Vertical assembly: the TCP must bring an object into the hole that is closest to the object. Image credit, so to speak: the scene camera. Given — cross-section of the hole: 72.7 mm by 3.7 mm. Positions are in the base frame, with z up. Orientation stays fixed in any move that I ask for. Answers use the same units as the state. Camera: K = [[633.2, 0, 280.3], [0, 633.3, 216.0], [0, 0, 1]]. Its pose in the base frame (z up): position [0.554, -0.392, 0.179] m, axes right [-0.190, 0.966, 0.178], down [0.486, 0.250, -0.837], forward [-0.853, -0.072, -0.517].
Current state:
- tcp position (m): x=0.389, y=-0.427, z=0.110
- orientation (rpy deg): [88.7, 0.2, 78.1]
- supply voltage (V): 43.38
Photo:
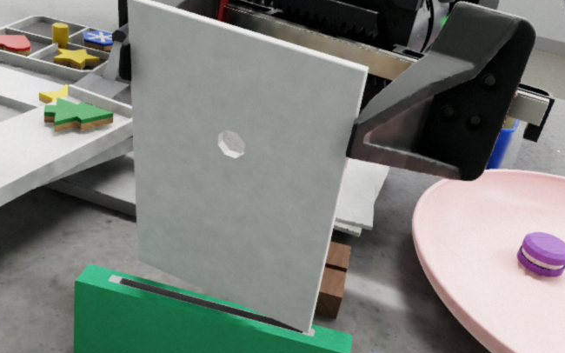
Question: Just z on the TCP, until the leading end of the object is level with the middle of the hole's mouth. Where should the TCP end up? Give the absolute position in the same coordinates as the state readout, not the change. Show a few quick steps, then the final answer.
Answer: Now at x=0.389, y=-0.427, z=0.110
Move by x=0.000, y=0.000, z=-0.007
x: 0.389 + 0.000 = 0.389
y: -0.427 + 0.000 = -0.427
z: 0.110 - 0.007 = 0.103
=> x=0.389, y=-0.427, z=0.103
